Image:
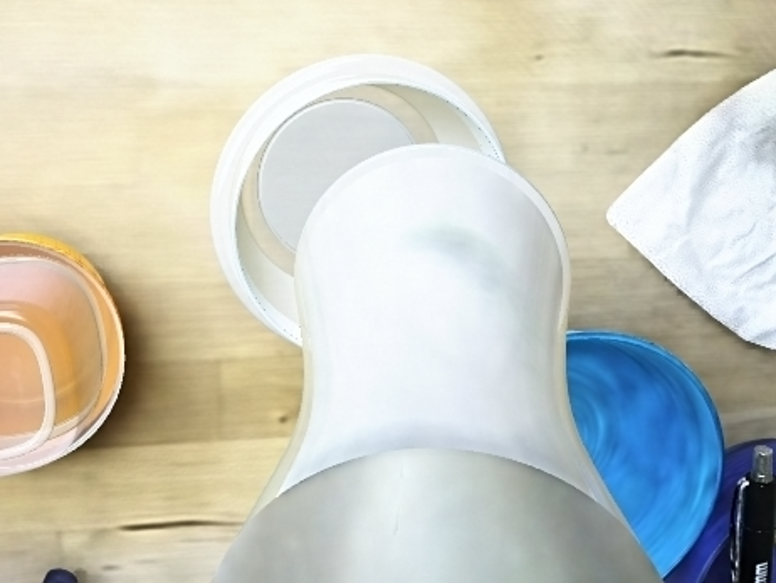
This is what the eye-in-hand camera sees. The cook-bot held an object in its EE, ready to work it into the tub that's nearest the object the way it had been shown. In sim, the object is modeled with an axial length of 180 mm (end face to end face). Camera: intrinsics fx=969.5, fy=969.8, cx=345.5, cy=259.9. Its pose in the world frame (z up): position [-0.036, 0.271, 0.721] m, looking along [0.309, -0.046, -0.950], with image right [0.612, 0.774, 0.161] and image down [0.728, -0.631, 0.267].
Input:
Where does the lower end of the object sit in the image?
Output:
[430, 278]
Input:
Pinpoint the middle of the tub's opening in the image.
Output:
[377, 227]
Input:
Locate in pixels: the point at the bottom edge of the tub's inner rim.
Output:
[376, 360]
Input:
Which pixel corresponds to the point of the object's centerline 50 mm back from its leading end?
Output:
[432, 365]
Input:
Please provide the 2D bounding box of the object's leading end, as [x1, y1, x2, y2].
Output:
[296, 143, 569, 403]
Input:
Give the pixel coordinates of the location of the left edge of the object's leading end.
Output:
[294, 274]
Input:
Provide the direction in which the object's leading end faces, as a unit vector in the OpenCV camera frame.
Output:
[0.08, -0.29, 0.95]
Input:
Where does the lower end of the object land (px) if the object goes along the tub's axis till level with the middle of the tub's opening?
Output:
[375, 214]
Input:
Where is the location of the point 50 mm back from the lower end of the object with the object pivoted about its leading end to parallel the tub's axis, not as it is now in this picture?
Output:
[499, 358]
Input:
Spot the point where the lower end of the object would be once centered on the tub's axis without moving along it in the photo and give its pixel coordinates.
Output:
[433, 295]
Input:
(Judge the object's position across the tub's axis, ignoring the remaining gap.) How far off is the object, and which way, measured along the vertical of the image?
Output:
3.9 mm toward the top
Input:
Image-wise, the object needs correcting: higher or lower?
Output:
Lower
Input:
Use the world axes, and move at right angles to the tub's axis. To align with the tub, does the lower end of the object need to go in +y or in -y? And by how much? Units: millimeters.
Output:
-y, 1.9 mm
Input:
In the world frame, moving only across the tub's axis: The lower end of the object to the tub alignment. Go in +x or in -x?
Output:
+x
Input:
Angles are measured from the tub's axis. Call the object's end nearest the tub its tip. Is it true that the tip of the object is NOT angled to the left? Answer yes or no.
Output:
yes
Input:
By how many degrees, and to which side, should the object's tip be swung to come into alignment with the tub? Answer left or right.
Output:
14 degrees, left
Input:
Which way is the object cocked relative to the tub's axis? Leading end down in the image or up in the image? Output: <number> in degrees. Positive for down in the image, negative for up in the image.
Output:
-1
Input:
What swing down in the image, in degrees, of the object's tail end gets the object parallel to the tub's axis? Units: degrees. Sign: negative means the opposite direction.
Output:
-1
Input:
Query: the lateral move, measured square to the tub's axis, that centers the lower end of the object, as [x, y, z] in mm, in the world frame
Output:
[3.5, -1.9, 0.0]
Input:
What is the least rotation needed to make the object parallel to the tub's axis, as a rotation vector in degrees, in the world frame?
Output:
[-12, 8, 0]
